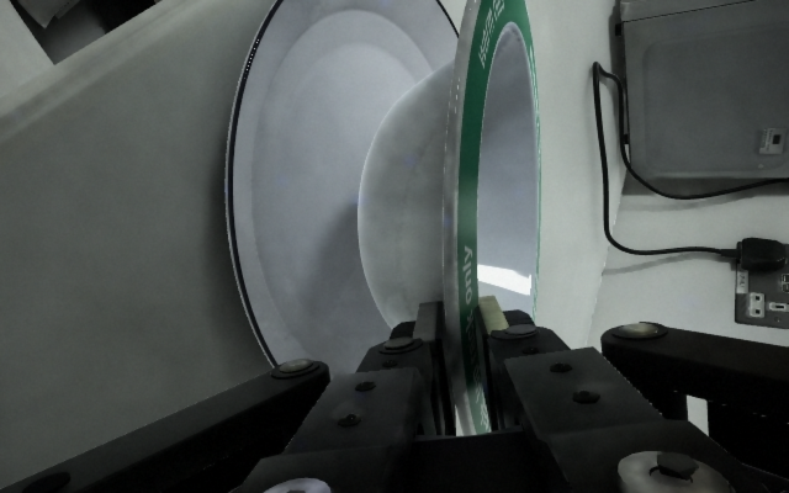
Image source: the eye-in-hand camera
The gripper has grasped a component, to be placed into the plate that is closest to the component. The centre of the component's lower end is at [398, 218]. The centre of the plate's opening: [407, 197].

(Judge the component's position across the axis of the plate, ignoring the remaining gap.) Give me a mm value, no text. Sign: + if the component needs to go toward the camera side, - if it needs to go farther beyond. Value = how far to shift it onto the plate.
-26.9

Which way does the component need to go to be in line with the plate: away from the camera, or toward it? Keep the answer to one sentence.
It needs to go away from the camera.

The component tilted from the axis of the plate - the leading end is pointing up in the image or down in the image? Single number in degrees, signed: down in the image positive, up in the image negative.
+1

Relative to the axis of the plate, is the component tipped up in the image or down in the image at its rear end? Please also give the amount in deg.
Up, 1°

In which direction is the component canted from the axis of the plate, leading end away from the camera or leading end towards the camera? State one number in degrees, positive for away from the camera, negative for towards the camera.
-10

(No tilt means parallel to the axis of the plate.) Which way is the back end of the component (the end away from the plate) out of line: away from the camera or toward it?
Away from the camera

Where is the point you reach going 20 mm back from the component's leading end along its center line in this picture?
[447, 219]

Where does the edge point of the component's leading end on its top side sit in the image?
[398, 120]

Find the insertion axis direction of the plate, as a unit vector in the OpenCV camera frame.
[-0.84, -0.06, 0.53]

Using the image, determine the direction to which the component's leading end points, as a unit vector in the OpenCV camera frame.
[-0.93, -0.03, 0.38]

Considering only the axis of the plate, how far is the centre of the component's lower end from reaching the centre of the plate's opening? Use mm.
12.2 mm

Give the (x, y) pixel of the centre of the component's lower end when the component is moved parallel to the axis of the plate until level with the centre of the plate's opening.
[372, 218]

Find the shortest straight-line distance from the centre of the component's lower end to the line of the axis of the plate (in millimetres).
28.3 mm
